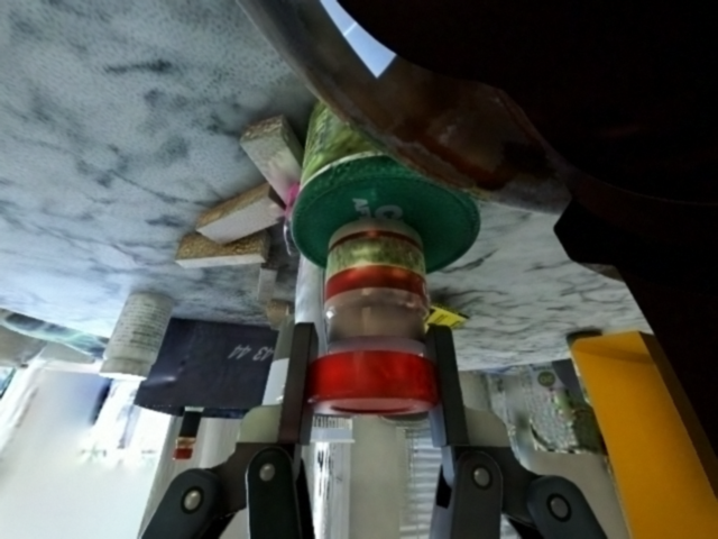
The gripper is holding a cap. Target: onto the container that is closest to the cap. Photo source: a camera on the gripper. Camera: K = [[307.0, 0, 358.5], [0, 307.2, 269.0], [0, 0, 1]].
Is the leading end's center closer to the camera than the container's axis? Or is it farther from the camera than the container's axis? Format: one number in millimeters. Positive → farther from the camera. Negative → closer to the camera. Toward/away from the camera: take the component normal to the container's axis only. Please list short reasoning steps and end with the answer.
Leading end at [371, 367], container at [376, 349]
Gap along the axis ≈ 9.0 mm
Pushed straight on, it lands at [371, 342]
Its miss has a component of 7.1 px closer to the camera
Scale that way ≈ 0.68 px/mm
Offset = 7.1 / 0.68 = 10.4 mm
Answer: -10.4
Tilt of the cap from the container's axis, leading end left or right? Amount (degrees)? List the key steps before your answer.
Leading end at [371, 367]
10 mm back along its center line: [372, 397]
If it were straight, that would be at [371, 397]
The difference has a component of 0.4 px right
At about 2.92 px/mm, that's 0.4 / 2.92 = 0.1 mm
Its rear end leans asin(0.1 / 10) = 1° that way, so its leading end points left
Answer: left, 1 deg
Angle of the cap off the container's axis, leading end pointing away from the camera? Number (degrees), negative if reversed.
2
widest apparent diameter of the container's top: 100 px
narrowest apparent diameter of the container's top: 25 px
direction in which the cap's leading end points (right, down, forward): [0.01, -0.85, 0.52]
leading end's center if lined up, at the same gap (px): [376, 373]
